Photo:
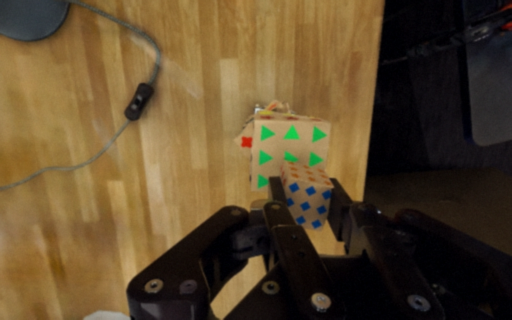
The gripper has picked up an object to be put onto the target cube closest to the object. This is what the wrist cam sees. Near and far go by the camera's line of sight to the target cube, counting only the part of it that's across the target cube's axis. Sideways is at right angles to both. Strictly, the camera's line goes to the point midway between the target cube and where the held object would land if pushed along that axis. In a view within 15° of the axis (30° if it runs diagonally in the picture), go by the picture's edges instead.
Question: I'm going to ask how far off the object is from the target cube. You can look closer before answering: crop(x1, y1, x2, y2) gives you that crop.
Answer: crop(210, 30, 420, 240)
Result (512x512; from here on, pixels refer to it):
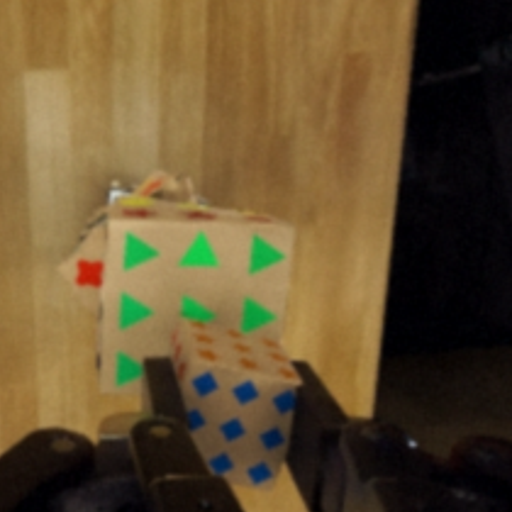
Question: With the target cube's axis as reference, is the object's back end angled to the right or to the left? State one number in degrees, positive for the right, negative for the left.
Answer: 0
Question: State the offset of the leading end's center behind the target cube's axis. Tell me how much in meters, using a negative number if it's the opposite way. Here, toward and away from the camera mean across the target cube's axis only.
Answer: 0.0142
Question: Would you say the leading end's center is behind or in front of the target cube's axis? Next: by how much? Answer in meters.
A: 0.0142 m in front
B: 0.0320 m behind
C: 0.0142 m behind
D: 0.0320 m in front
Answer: C
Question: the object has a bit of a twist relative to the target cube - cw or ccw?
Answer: cw
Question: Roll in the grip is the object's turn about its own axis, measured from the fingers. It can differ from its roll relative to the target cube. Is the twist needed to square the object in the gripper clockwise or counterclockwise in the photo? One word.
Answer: counterclockwise
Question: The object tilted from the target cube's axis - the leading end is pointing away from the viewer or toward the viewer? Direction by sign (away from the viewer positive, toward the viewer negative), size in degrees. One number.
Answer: -4
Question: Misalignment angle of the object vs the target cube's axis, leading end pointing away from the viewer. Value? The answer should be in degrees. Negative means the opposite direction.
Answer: -4
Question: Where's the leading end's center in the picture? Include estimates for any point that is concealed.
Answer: (213, 376)
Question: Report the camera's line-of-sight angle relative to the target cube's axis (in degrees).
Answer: 16 degrees
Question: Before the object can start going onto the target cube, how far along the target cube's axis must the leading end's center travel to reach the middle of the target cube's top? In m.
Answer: Hard to tell from this far: roughly 0.0020 to 0.0230 m. A closer look would help.
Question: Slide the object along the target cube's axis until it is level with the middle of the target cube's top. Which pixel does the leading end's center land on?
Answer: (206, 356)
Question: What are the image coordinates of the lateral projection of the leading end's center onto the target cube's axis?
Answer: (199, 329)
